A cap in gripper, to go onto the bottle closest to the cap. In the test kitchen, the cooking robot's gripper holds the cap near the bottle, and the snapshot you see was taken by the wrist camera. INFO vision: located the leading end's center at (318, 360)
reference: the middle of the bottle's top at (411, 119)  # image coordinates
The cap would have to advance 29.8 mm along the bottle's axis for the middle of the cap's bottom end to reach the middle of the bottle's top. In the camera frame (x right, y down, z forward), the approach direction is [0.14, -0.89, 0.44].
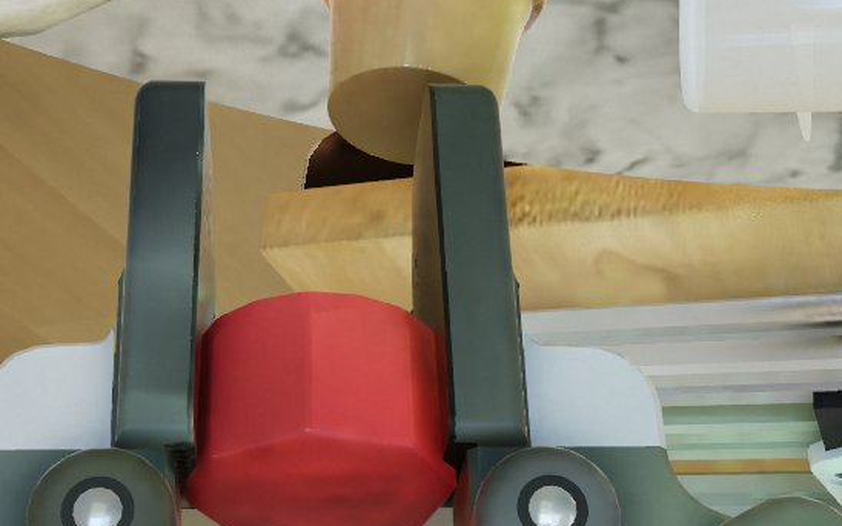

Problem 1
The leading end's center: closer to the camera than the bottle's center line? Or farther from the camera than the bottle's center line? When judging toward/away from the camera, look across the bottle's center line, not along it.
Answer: closer
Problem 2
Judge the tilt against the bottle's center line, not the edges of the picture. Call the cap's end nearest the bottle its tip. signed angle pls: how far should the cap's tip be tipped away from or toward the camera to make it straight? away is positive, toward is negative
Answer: -8°
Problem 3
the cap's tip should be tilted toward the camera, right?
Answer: yes
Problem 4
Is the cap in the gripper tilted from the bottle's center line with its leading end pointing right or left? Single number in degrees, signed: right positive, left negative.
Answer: -9
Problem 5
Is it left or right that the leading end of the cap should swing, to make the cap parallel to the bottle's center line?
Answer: right
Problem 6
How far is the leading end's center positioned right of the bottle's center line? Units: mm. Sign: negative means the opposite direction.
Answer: -6
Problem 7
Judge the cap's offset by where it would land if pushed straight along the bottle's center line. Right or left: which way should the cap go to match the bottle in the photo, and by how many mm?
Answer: Right, 6 mm
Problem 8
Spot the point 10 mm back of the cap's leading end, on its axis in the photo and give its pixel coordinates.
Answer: (319, 453)
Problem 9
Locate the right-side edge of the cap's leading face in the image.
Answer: (441, 362)
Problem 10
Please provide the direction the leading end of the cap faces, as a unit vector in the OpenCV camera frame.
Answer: [-0.02, -0.83, 0.56]
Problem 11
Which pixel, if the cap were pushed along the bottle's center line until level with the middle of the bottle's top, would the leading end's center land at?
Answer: (359, 104)
